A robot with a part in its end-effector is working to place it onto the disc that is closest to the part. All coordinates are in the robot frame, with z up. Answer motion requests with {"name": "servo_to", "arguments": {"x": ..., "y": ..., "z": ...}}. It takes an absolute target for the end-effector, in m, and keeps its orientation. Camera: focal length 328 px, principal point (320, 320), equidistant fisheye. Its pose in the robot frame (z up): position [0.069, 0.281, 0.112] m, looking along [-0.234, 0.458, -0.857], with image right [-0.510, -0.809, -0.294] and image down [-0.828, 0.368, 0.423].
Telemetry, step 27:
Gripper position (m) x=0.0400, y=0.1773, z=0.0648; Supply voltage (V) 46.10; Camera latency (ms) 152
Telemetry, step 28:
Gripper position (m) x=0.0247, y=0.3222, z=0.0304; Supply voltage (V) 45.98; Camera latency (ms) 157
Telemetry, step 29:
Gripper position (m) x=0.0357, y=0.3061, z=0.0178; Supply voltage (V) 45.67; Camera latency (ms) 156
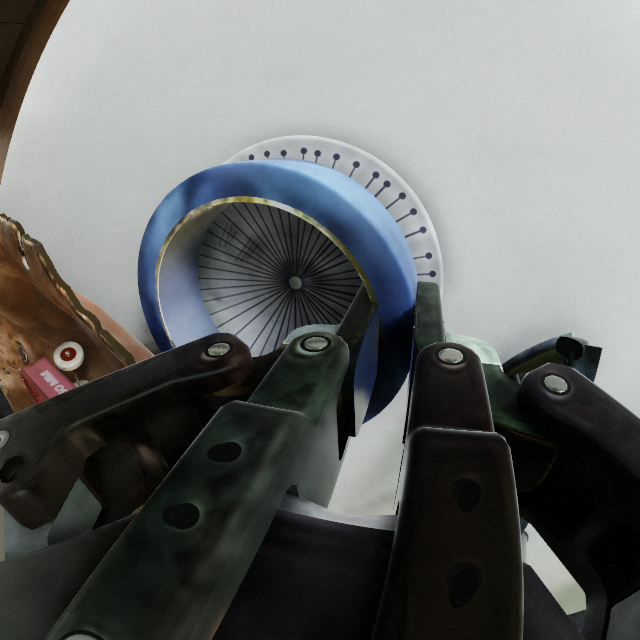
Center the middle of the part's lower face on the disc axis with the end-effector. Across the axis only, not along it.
{"name": "servo_to", "arguments": {"x": 0.0367, "y": 0.3013, "z": 0.0178}}
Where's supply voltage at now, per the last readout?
45.67 V
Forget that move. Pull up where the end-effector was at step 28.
x=0.0247, y=0.3222, z=0.0304
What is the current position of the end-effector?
x=0.0357, y=0.3061, z=0.0178
